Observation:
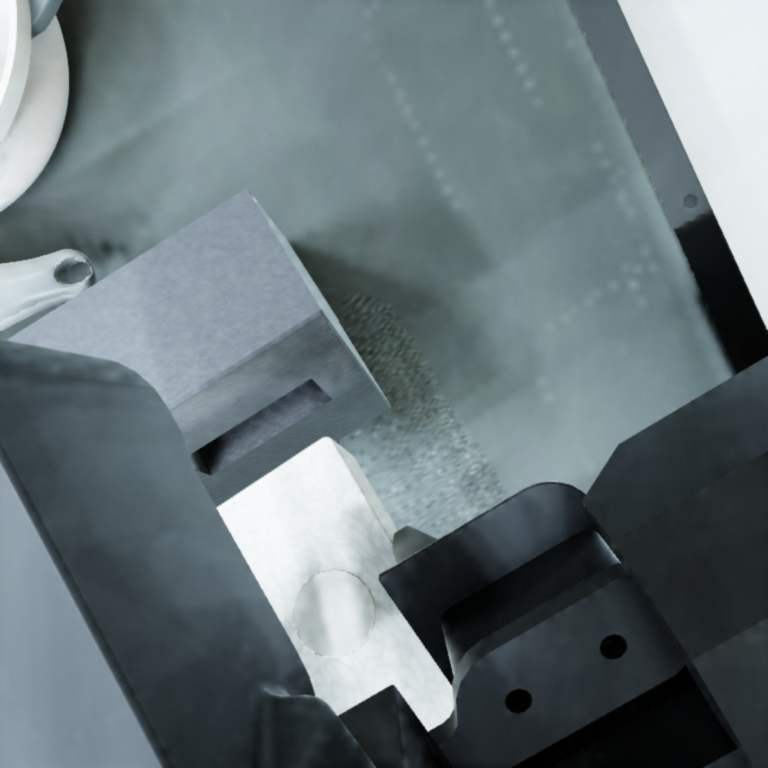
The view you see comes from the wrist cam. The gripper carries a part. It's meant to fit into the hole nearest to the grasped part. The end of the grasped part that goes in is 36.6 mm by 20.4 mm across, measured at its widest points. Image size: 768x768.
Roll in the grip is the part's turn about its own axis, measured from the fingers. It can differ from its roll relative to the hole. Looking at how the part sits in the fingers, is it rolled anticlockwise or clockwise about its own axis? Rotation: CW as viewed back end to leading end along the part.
clockwise

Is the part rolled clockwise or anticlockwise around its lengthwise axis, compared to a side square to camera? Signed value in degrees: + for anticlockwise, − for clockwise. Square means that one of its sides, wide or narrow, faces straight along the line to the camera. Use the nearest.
12.6

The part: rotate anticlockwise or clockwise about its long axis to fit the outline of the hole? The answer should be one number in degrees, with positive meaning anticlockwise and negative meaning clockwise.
-1.3

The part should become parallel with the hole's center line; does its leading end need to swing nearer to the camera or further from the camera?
nearer

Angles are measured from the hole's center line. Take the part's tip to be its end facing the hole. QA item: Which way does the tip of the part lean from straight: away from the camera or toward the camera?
The tip leans 4.0° away from the camera.

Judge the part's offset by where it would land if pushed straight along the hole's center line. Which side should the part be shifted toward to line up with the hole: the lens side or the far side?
the far side

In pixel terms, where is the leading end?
(277, 484)

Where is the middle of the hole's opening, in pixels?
(258, 429)

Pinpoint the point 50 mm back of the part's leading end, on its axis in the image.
(380, 674)

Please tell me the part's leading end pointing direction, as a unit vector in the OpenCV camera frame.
[-0.50, -0.78, 0.37]

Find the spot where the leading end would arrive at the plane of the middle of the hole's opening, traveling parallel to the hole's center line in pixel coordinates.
(248, 432)

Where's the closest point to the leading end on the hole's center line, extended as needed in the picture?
(286, 480)
